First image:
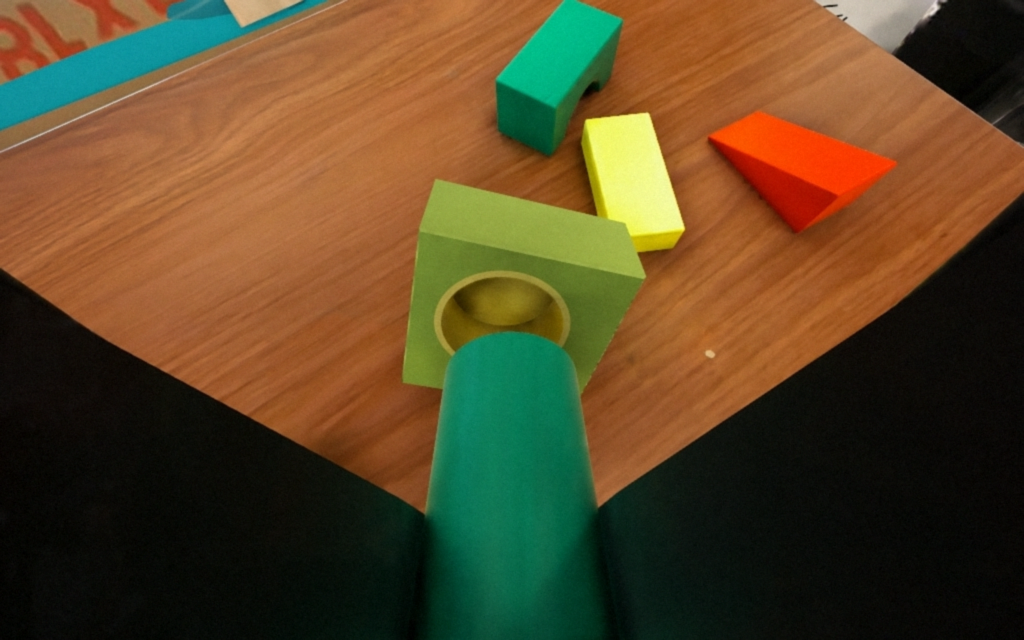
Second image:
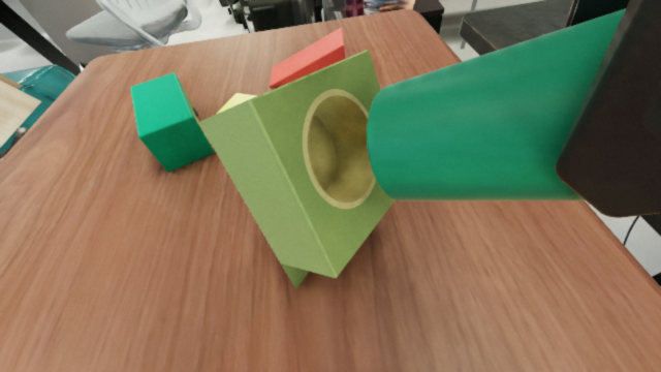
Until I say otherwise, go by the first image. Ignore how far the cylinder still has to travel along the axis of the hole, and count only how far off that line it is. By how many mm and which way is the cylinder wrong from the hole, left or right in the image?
2 mm right
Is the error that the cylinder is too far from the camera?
Yes
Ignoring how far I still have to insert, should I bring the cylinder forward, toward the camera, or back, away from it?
I should bring it forward.
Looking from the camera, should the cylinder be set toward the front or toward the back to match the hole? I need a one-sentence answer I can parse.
It should be set toward the front.
